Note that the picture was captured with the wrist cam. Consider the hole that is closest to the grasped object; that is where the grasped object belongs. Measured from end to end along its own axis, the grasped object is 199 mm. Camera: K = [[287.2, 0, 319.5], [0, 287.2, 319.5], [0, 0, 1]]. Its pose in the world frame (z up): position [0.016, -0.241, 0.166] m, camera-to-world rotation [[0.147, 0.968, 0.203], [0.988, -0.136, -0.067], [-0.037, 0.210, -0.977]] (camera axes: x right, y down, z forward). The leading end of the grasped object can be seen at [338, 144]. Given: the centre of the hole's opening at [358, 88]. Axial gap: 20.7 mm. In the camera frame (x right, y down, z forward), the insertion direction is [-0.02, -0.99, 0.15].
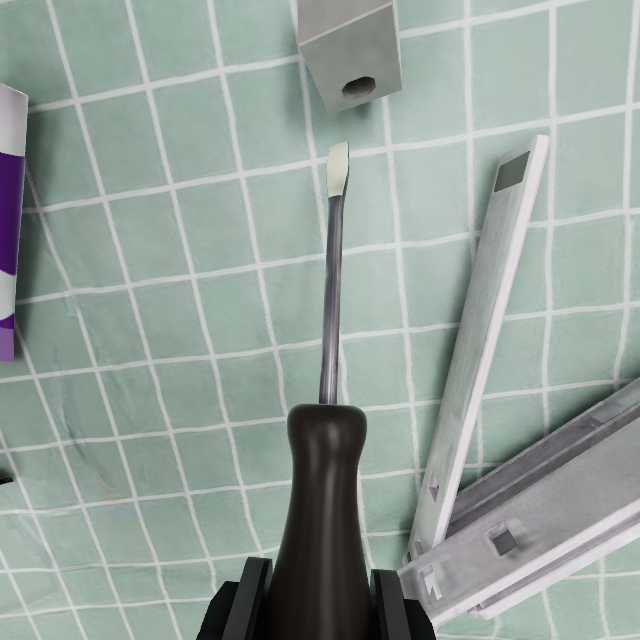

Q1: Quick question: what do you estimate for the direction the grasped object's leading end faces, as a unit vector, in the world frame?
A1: [-0.87, 0.16, -0.46]

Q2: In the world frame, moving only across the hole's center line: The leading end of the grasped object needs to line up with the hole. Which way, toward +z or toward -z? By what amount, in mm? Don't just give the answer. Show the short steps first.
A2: Move to the right ≈ 8.6 mm, along [0.09, 0.99, 0.08]
Move away from the viewer ≈ -3.3 mm, along [0.36, 0.04, -0.93]
z: 8.6 × 0.08 + -3.3 × -0.93 = 3.8 mm
Answer: +z, 3.8 mm

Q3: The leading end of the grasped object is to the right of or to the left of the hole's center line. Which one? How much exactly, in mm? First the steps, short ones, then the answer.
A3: Leading end at [338, 144], hole at [358, 88]
Gap along the axis ≈ 20.7 mm
Pushed straight in, it lands at [337, 99]
Its miss has a component of 21.5 px to the left
Scale that way ≈ 2.51 px/mm
Offset = 21.5 / 2.51 = 8.6 mm
Answer: left, 8.6 mm

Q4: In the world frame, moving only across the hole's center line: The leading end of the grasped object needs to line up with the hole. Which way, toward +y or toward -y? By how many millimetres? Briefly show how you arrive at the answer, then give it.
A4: Move to the right ≈ 8.6 mm, along [0.09, 0.99, 0.08]
Move away from the viewer ≈ -3.3 mm, along [0.36, 0.04, -0.93]
y: 8.6 × 0.99 + -3.3 × 0.04 = 8.4 mm
Answer: +y, 8.4 mm

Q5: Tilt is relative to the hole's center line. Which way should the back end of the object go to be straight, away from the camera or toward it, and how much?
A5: Away from the camera, 7 degrees.

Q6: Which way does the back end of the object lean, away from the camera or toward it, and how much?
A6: Toward the camera, 7 degrees.

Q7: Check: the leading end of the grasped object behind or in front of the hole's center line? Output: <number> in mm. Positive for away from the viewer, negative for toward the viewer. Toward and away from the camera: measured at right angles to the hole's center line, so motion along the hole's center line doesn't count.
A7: 3.3

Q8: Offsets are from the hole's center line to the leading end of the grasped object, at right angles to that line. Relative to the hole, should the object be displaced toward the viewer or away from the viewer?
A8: Toward the viewer

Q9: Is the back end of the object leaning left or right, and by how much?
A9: Left, 3°

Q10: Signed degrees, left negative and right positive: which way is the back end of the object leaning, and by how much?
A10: -3°

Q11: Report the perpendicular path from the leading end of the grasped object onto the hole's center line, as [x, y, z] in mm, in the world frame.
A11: [-0.4, 8.4, 3.8]

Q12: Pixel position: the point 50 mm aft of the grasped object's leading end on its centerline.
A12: [333, 257]

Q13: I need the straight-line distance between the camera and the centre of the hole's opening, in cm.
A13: 14.7 cm

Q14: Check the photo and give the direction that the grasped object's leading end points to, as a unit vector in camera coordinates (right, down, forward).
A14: [0.05, -0.96, 0.26]

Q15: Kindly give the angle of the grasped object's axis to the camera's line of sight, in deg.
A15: 43 degrees
